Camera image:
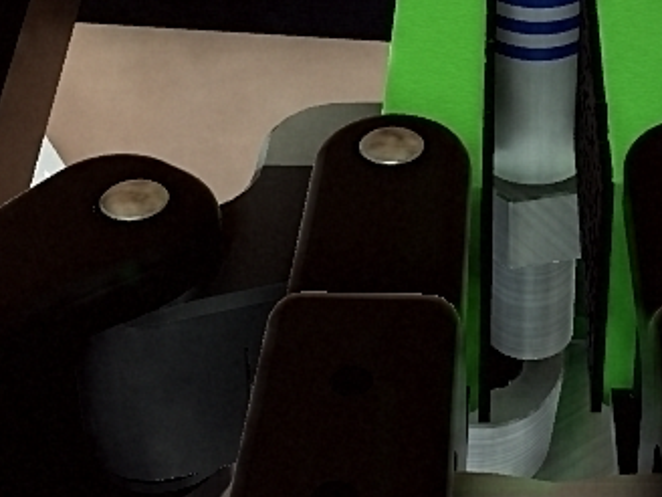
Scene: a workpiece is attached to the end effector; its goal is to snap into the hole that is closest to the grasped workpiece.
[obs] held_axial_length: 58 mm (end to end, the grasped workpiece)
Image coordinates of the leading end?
(528, 332)
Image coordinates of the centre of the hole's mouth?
(479, 349)
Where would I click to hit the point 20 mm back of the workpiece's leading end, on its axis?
(532, 189)
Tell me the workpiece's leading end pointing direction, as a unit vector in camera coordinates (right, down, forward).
[-0.02, 0.88, 0.48]
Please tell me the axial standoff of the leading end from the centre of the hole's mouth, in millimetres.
4.4
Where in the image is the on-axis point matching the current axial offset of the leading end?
(482, 327)
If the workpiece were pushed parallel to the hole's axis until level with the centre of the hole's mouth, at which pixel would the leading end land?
(525, 353)
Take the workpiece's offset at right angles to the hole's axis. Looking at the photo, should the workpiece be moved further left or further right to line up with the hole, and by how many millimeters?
Further left, 5.3 mm
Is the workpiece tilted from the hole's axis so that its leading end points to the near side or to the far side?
Near side
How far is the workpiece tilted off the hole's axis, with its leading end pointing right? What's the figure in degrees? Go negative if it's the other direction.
5.5
